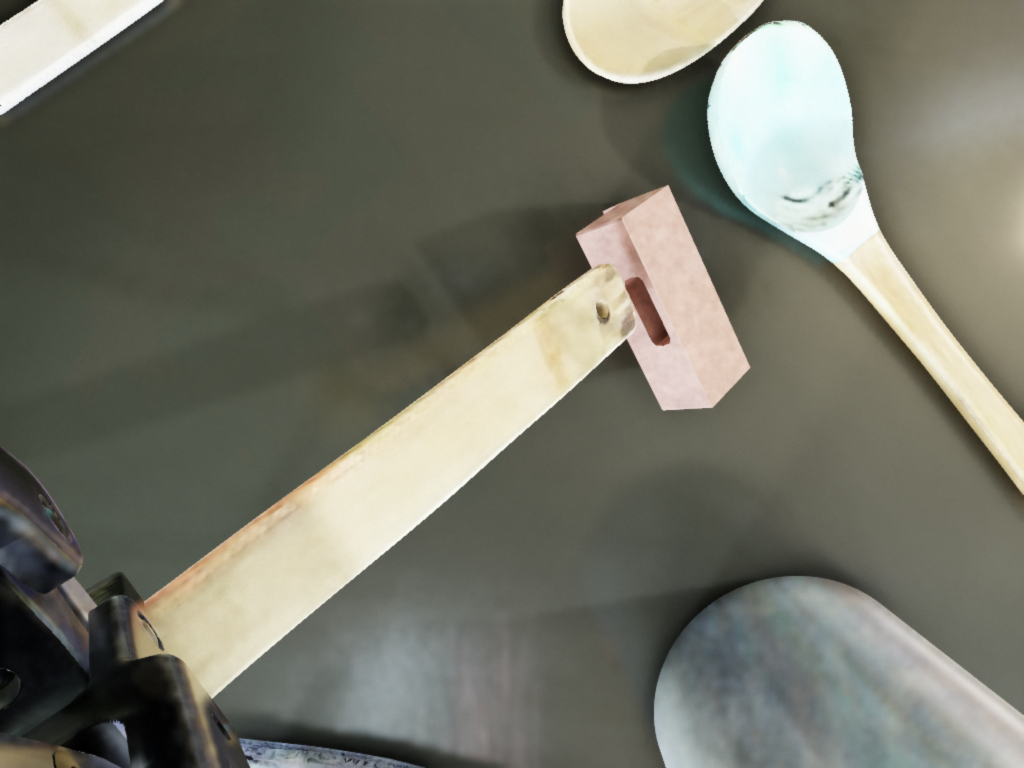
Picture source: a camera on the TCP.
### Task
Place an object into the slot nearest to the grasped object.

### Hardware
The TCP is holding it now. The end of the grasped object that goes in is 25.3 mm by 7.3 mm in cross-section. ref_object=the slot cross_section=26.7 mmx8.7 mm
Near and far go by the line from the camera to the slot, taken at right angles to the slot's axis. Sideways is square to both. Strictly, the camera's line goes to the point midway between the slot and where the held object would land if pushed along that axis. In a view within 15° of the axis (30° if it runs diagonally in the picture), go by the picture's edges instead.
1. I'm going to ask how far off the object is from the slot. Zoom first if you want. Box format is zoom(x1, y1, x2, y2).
zoom(390, 120, 770, 500)
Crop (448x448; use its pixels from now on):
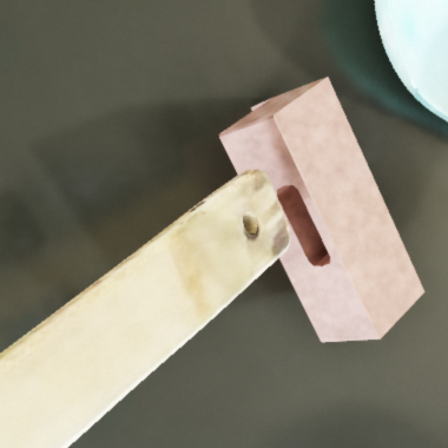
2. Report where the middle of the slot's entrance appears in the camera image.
(303, 226)
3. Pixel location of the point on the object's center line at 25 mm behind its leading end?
(226, 242)
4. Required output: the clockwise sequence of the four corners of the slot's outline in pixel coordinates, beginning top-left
(273, 188), (295, 182), (334, 264), (311, 267)
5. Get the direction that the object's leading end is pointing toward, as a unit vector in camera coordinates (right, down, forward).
[0.58, -0.47, 0.67]
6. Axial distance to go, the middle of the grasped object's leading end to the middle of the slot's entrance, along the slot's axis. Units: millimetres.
9 mm
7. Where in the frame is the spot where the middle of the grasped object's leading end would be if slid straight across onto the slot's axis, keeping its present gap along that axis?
(285, 242)
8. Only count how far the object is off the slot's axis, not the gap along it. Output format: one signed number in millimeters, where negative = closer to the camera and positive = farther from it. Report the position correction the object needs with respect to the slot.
6
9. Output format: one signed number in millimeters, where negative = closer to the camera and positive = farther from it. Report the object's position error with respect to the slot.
-6
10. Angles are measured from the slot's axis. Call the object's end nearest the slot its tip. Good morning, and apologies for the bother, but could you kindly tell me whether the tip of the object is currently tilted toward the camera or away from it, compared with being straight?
Away
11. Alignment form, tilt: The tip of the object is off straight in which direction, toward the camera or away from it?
The tip is off straight by 10° away from the camera.
